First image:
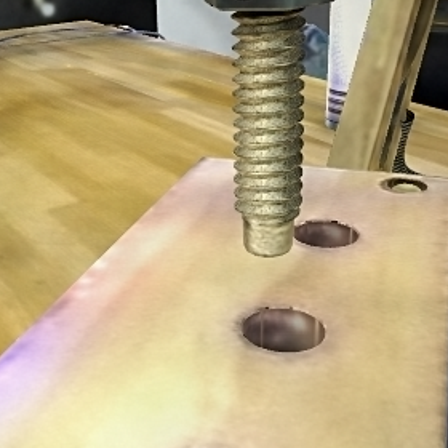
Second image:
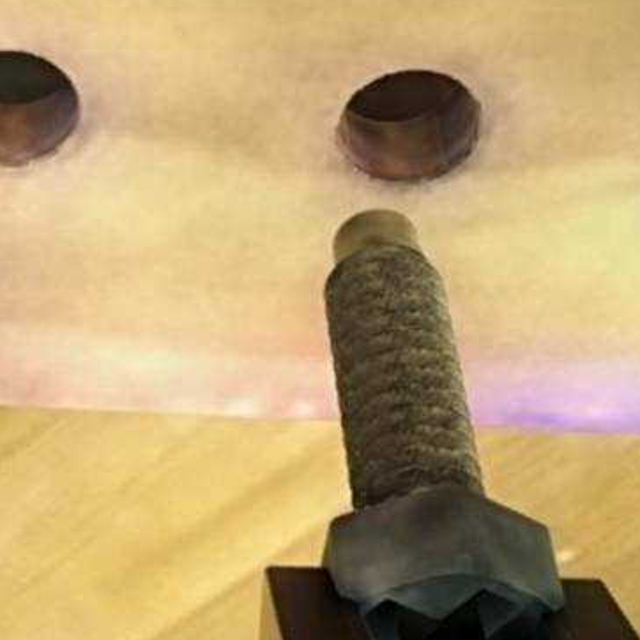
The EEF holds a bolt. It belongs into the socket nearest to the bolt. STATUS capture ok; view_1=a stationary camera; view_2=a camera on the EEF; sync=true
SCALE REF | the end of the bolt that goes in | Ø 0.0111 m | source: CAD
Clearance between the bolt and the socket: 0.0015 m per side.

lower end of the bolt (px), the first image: (267, 248)
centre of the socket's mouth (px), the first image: (283, 327)
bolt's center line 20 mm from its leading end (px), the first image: (268, 137)
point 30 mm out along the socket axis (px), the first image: (287, 164)
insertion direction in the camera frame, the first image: [0.05, 0.93, 0.37]
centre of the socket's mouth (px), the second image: (408, 129)
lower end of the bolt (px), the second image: (374, 238)
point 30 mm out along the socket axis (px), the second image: (444, 328)
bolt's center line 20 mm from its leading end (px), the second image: (397, 380)
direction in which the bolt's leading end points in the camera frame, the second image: [0.03, -0.72, 0.69]
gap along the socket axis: 13 mm
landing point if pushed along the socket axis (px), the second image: (362, 157)
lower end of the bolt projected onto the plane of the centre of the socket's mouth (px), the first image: (267, 312)
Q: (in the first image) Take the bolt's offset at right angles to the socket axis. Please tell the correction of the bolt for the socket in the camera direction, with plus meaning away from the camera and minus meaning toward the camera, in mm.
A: -5 mm
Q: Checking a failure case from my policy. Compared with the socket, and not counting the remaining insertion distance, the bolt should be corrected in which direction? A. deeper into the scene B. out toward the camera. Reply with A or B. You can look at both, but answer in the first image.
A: B
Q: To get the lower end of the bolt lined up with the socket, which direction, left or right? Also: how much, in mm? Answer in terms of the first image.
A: right, 3 mm
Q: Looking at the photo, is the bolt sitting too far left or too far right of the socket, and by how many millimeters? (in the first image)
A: Too far left, 3 mm
